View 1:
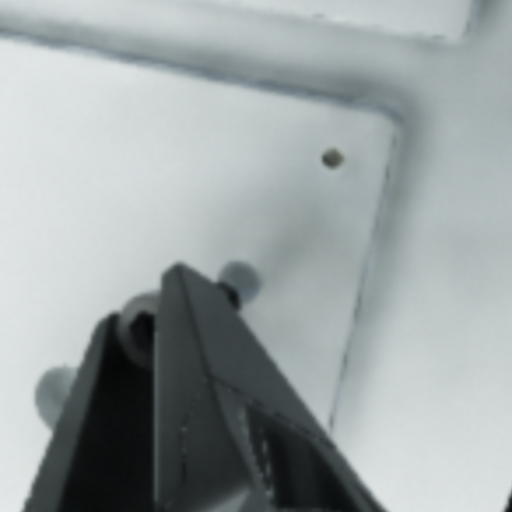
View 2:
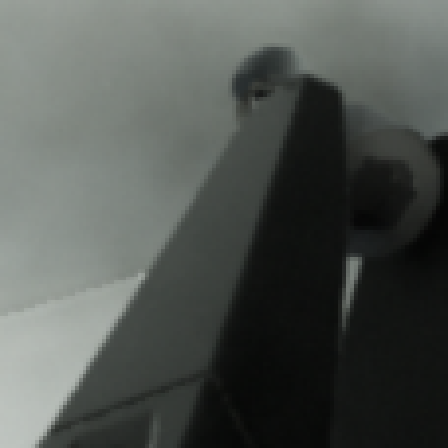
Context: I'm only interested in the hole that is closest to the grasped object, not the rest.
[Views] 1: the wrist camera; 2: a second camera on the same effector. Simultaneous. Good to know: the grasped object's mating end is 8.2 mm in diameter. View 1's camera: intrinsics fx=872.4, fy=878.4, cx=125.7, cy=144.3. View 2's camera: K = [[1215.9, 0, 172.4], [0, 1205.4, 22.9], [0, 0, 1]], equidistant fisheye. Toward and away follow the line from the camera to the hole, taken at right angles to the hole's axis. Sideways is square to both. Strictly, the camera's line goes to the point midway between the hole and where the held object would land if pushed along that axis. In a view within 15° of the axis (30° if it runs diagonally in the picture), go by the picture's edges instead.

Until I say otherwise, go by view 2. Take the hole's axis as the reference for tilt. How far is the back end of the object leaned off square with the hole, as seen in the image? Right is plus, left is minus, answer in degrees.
9°
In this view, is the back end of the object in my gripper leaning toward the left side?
No
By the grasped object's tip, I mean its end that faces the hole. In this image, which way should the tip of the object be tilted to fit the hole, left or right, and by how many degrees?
Right, 9 degrees
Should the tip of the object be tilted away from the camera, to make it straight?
No
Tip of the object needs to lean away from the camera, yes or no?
No
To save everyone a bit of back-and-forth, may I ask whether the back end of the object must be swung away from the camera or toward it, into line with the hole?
Away
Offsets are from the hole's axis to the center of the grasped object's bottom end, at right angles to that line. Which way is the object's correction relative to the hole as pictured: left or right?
Right
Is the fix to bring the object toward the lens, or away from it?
Away from the lens, 2.1 mm.
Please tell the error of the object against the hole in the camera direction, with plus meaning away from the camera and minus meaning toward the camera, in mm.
-2.1 mm
